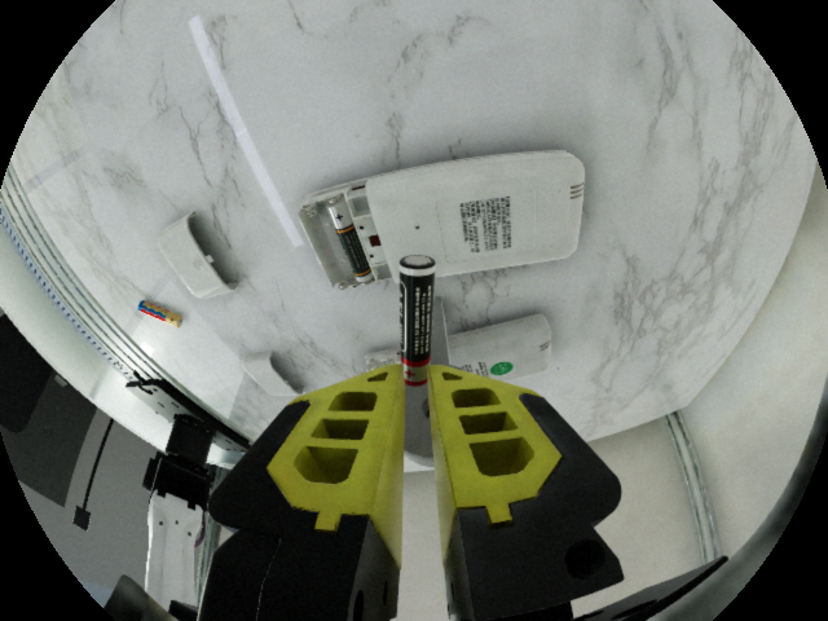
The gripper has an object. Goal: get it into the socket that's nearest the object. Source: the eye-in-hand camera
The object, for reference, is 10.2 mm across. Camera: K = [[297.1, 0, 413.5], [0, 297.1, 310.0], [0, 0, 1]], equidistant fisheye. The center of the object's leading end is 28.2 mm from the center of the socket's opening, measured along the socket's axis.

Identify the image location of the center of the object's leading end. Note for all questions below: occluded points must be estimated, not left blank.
(415, 379)

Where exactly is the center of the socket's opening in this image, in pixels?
(433, 406)

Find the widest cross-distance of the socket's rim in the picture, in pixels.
25 px

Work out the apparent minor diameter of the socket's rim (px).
22 px

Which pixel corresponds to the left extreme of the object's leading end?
(401, 381)

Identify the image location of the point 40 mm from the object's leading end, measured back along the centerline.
(417, 274)

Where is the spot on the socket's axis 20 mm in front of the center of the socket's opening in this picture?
(425, 384)

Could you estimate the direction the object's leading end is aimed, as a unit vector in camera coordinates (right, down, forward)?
[-0.01, 0.87, 0.50]

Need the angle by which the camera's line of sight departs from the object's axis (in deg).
47 degrees

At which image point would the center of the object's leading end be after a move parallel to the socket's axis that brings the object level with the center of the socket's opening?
(428, 412)

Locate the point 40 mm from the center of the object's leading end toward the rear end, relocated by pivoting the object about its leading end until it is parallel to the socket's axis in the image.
(383, 298)

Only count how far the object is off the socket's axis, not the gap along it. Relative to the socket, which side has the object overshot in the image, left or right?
Left

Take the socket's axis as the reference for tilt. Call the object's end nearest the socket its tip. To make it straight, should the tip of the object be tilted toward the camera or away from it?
The tip should be tilted 11° away from the camera.

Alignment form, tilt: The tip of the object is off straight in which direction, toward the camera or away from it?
The tip is off straight by 11° toward the camera.

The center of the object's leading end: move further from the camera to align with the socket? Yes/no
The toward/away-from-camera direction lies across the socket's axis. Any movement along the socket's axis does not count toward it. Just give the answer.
yes

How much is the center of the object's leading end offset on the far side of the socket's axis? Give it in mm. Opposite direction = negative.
-1.8
